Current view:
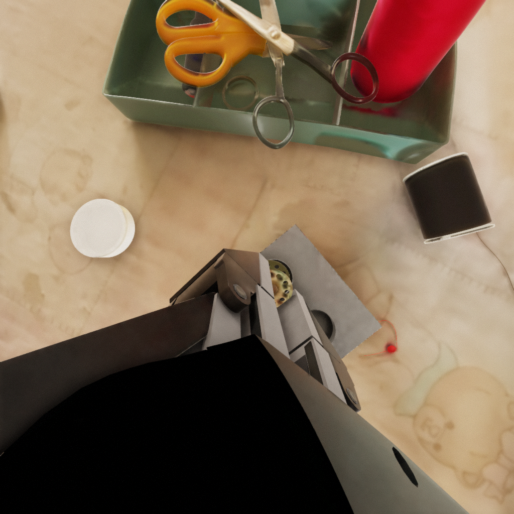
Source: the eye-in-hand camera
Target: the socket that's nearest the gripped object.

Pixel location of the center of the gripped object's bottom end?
(269, 278)

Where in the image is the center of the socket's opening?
(274, 278)

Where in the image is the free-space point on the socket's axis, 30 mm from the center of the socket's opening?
(273, 279)

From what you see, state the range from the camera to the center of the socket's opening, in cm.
13.9 cm

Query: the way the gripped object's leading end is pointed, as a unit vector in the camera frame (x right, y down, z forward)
[0.05, -0.36, 0.93]

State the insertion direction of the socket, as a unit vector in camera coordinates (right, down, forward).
[0.08, 0.06, 0.99]

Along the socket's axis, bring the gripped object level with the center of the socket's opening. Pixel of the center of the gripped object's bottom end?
(270, 277)

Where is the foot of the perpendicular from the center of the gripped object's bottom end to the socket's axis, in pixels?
(273, 278)

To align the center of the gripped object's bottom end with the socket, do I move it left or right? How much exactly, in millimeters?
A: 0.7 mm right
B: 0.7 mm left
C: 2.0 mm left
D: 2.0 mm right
D

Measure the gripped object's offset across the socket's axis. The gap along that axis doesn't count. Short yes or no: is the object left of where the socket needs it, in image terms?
Yes

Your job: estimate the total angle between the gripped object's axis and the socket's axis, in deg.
25 degrees
